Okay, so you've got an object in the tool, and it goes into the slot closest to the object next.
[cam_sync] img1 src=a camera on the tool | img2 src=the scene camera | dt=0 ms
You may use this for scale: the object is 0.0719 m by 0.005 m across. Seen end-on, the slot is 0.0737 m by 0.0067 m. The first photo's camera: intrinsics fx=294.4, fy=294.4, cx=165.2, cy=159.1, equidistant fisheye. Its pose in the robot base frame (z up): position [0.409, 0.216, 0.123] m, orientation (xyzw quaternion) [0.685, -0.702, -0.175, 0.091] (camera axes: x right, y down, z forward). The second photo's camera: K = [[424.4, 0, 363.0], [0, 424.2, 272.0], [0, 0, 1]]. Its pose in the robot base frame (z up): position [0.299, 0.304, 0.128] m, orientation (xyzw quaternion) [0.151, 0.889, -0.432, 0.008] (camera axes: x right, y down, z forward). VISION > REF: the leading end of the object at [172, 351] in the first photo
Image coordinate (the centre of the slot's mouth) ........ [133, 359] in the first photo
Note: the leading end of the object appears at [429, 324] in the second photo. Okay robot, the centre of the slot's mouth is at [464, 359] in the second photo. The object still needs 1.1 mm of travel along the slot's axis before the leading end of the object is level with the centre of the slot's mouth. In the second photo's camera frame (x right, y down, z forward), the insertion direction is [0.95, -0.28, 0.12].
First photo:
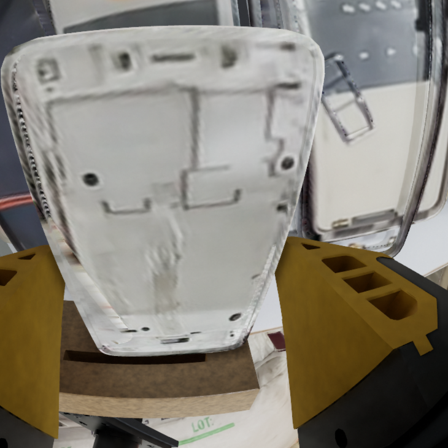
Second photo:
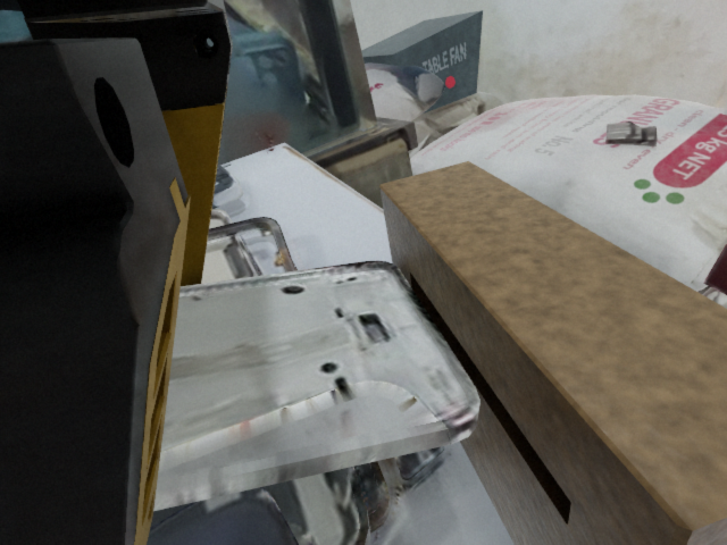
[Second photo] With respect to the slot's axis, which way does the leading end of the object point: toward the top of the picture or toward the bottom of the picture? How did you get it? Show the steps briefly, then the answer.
Leading end at [429, 324]
50 mm back along its center line: [241, 355]
If it were straight, that would be at [248, 379]
The difference has a component of 23.8 px toward the top of the picture
At about 3.95 px/mm, that's 23.8 / 3.95 = 6.0 mm
Its back end leans asin(6.0 / 50) = 7° that way, so its leading end points toward the bottom of the picture
So: down
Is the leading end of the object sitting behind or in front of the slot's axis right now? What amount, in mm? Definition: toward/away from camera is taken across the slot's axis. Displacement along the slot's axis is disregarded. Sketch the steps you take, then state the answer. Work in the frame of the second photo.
The second photo: leading end at [429, 324], slot at [464, 359]
The first photo: leading end at [172, 351], slot at [133, 359]
Let g be the gap along the axis, d the offset away from the second photo's camera, and s the offset downward in the second photo
s ≈ -10.8 mm
In the second photo it looks 5.5 mm out along the axis: 0.96 g + 0.27 d + 0.02 s = 5.5
In the first photo it looks 20.0 mm across the axis (right is positive): 0.88 d - 0.48 s = 20.0
Solving: g = 1.2 mm, d = 16.8 mm
So: behind, 16.8 mm
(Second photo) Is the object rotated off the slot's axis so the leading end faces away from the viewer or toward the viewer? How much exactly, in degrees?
away, 5°
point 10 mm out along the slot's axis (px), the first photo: [130, 349]
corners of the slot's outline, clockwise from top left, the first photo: [65, 349], [206, 350], [207, 361], [62, 360]
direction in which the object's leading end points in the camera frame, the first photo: [0.03, 0.86, 0.51]
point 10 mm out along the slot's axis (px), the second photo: [423, 373]
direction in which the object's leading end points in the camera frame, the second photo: [0.97, -0.14, 0.18]
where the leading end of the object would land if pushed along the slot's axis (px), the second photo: [433, 322]
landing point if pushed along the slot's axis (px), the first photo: [172, 352]
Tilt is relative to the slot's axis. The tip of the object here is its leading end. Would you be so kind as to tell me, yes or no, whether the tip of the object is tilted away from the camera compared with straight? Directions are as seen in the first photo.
Yes
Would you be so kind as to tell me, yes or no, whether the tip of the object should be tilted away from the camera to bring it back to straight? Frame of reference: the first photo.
No
